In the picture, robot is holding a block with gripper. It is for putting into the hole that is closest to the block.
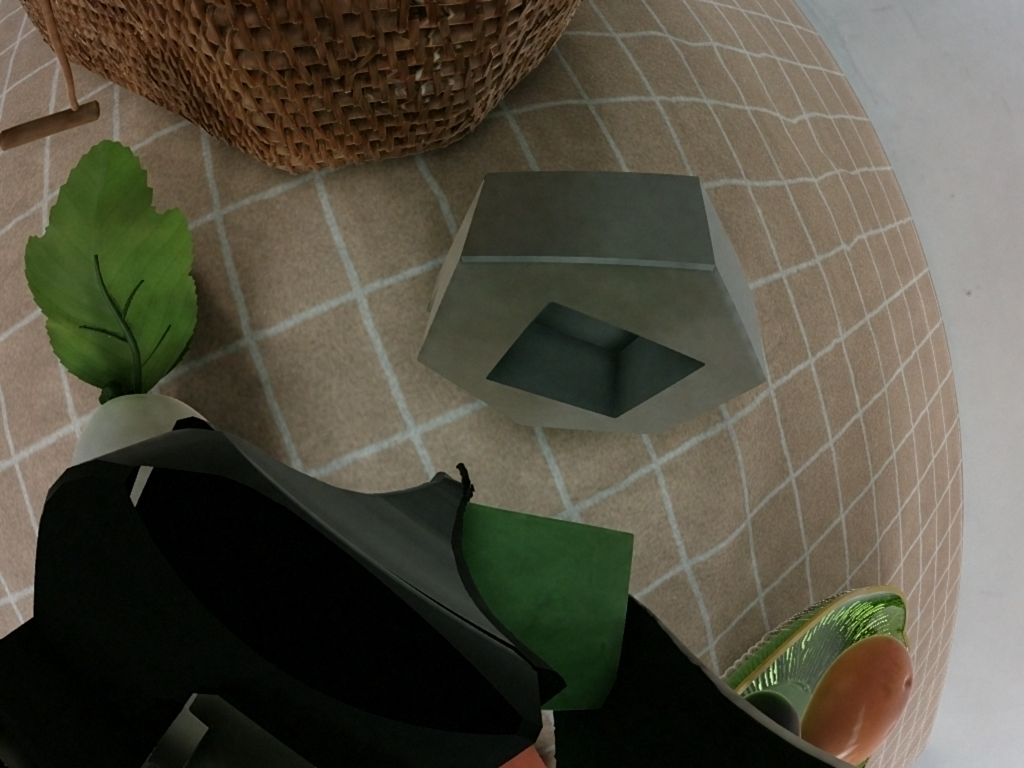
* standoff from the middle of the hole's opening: 33.5 mm
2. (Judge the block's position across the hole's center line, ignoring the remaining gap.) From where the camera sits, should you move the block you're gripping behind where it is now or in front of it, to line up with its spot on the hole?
In front
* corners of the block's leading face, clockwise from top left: (419, 513), (452, 491), (636, 529), (556, 541)
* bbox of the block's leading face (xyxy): [419, 491, 636, 541]
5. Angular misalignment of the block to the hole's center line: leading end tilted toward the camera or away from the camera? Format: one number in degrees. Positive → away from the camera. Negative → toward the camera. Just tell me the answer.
0
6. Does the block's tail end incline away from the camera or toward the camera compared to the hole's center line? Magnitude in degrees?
0 degrees
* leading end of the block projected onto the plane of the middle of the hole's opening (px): (537, 376)
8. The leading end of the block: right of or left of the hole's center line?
left
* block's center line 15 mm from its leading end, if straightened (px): (504, 595)
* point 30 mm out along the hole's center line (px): (575, 508)
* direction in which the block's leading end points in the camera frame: [0.15, -0.89, 0.44]
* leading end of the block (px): (516, 523)
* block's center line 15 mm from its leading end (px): (504, 595)
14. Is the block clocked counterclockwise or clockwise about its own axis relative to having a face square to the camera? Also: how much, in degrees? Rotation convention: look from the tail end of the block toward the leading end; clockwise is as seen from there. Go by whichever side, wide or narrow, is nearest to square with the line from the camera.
clockwise, 20 degrees
